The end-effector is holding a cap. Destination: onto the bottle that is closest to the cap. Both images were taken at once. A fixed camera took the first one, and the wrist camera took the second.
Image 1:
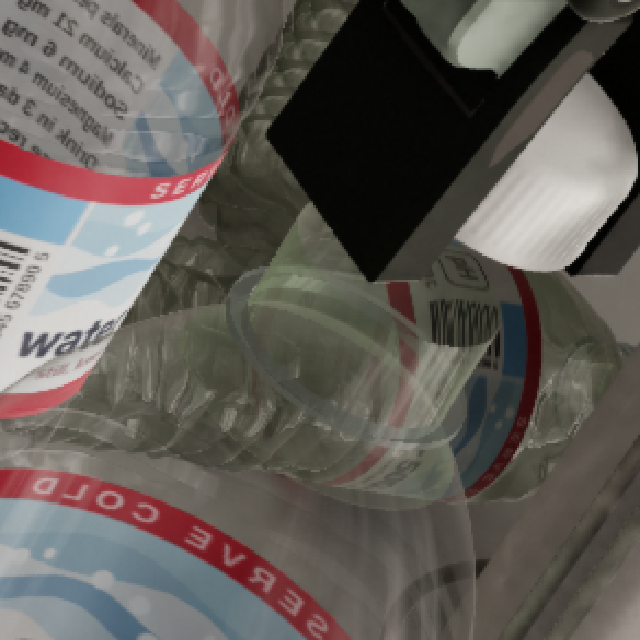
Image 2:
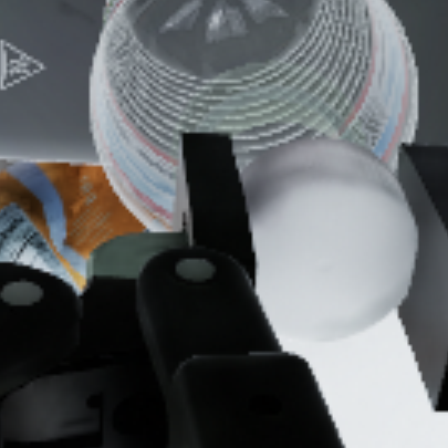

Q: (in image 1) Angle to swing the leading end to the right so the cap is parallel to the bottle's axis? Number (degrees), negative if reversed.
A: +7
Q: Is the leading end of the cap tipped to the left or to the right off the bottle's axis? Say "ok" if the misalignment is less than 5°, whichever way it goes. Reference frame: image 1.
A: Left
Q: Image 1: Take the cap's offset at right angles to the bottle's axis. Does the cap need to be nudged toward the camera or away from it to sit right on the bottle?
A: Toward it
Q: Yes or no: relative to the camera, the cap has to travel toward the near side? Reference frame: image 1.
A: Yes
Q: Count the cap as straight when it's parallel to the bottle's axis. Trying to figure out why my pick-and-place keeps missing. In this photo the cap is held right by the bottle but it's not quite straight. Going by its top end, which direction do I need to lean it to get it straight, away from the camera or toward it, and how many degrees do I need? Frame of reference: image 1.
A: Away from the camera, 2°
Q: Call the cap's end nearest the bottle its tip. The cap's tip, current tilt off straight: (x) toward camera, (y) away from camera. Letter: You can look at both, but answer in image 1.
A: y
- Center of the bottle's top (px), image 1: [350, 350]
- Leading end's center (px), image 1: [474, 174]
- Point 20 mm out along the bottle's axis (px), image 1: [441, 205]
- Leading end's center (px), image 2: [313, 224]
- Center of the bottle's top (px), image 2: [272, 172]
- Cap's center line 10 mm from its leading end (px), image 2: [323, 261]
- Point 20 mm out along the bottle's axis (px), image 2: [284, 220]
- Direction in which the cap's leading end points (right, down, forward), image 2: [0.00, -0.47, 0.88]
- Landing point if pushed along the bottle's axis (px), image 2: [296, 167]
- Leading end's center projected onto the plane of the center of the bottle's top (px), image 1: [368, 342]
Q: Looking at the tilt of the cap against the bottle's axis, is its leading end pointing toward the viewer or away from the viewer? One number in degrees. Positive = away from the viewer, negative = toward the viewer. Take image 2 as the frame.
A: -7
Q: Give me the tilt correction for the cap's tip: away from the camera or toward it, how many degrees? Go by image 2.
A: Away from the camera, 7°
